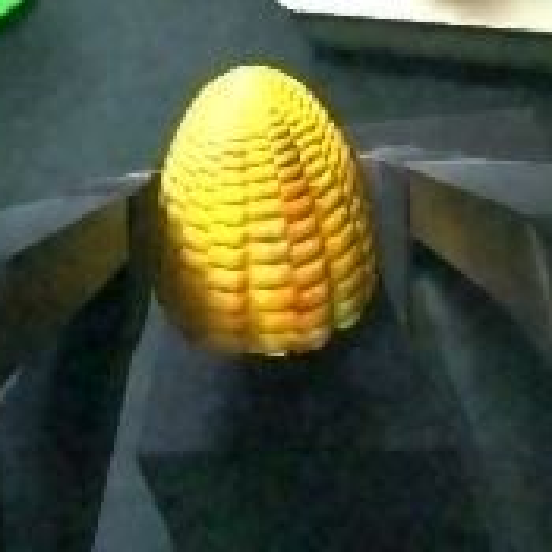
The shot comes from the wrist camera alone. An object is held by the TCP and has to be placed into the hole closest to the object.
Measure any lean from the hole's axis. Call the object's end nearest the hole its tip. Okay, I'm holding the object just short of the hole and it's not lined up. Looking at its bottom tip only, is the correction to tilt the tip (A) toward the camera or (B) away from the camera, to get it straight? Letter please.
B
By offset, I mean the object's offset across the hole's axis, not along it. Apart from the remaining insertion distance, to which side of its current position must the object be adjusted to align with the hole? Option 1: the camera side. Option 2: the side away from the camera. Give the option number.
2
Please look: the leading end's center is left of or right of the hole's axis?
left
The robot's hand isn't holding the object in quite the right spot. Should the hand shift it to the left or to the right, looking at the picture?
It should shift it to the right.
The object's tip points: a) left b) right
a
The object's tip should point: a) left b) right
b
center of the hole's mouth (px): (383, 288)
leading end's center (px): (266, 269)
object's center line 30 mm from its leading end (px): (252, 117)
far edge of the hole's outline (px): (359, 209)
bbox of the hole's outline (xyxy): [281, 207, 492, 392]
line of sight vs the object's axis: 50 degrees
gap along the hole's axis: 24 mm
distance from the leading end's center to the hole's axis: 23 mm
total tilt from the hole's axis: 12 degrees
